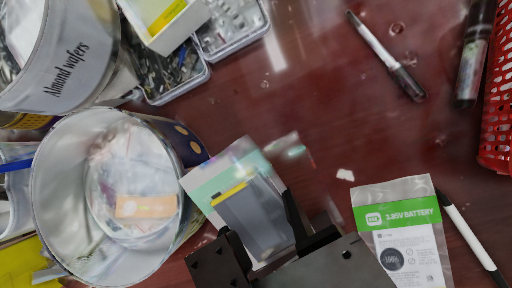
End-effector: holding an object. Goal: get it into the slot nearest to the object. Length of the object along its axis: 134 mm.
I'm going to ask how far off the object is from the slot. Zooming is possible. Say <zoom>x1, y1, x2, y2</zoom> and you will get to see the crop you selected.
<zoom>150, 68, 370, 288</zoom>
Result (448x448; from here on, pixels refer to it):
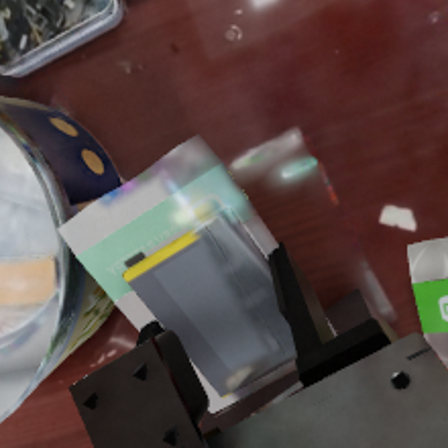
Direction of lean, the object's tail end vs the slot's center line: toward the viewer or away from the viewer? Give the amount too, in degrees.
Toward, 17°
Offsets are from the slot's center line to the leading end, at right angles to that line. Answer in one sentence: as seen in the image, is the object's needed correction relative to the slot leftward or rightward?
Its needed correction is leftward.
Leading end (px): [277, 380]
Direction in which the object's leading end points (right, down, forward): [0.57, 0.80, 0.19]
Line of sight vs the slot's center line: 67°
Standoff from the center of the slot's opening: 6.3 mm
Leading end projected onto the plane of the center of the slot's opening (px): [285, 390]
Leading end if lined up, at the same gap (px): [264, 393]
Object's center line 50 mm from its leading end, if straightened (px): [218, 304]
